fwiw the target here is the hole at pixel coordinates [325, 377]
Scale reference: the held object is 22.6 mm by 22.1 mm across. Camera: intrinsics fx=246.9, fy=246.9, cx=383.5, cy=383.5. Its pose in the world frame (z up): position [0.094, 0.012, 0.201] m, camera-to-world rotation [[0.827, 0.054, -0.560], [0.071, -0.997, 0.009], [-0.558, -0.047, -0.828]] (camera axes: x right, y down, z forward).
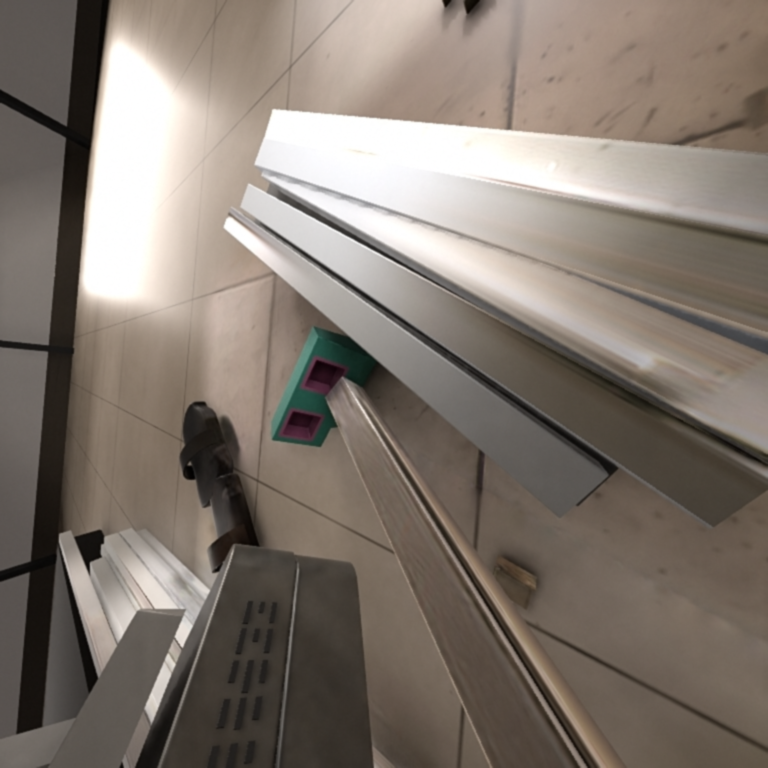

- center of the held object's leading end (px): [344, 393]
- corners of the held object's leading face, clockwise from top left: [342, 376], [363, 388], [346, 408], [324, 397]
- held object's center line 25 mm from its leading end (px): [355, 411]
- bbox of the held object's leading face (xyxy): [324, 376, 363, 408]
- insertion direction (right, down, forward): [-0.38, -0.48, 0.79]
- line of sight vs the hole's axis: 29.3°
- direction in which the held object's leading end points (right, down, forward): [-0.42, -0.50, 0.76]
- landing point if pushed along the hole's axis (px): [342, 388]
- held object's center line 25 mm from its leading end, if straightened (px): [353, 410]
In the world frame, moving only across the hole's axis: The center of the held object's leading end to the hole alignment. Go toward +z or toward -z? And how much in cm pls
1.54 cm +z
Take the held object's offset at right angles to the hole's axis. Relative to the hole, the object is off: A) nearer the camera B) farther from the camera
B
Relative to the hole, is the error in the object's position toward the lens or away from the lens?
Away from the lens
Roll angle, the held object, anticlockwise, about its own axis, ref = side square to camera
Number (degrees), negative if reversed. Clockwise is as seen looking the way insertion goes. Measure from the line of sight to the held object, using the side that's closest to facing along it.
26.3
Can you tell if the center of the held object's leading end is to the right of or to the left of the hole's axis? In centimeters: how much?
0.88 cm right
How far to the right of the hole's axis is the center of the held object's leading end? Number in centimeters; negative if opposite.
0.88
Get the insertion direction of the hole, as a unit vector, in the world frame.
[-0.78, 0.46, -0.43]
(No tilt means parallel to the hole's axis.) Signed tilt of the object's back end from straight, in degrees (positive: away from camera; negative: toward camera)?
+2.8°
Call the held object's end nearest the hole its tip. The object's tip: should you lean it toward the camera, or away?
away
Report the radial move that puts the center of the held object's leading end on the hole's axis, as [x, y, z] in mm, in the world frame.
[-4.1, 7.4, 15.4]
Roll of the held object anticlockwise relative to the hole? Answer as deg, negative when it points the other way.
-13.2
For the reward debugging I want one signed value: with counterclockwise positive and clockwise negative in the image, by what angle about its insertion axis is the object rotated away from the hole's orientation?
-13.2°
